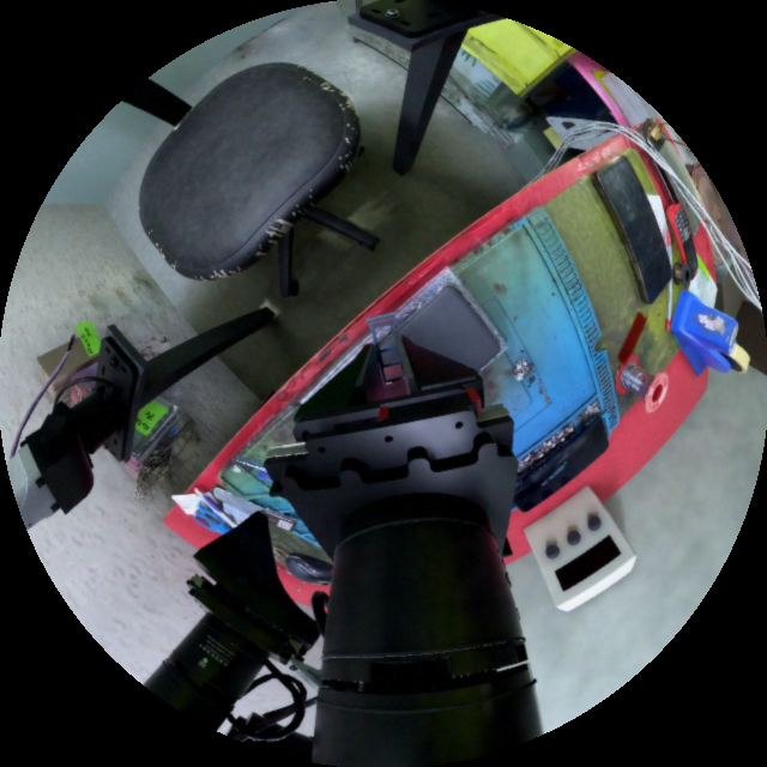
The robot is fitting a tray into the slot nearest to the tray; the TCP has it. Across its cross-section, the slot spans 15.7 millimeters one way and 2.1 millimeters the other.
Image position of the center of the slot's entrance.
[398, 380]
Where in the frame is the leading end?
[395, 380]
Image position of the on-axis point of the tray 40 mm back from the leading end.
[380, 319]
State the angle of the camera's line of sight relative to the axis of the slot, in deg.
66.5 degrees
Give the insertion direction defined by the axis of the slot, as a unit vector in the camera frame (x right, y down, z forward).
[0.32, 0.86, 0.39]
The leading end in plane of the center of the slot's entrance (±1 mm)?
Yes
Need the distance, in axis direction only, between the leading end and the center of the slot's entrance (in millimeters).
0.8 mm
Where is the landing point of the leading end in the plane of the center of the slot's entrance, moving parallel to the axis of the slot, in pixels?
[395, 381]
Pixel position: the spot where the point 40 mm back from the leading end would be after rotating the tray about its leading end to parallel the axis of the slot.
[374, 321]
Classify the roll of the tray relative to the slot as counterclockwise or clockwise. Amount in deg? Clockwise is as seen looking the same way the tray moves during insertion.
Clockwise, 0.1 degrees
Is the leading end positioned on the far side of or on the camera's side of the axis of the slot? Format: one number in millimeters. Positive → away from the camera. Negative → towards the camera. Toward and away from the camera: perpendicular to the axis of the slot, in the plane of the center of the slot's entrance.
-1.8
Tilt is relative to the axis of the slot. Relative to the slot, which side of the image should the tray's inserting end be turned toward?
Right
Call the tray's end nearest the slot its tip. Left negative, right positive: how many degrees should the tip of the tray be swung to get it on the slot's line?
5.9°
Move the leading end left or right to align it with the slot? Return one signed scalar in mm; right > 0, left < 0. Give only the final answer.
1.8
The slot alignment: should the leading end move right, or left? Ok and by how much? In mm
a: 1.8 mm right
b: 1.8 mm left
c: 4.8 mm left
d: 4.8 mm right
a
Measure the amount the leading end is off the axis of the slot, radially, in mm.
2.5 mm
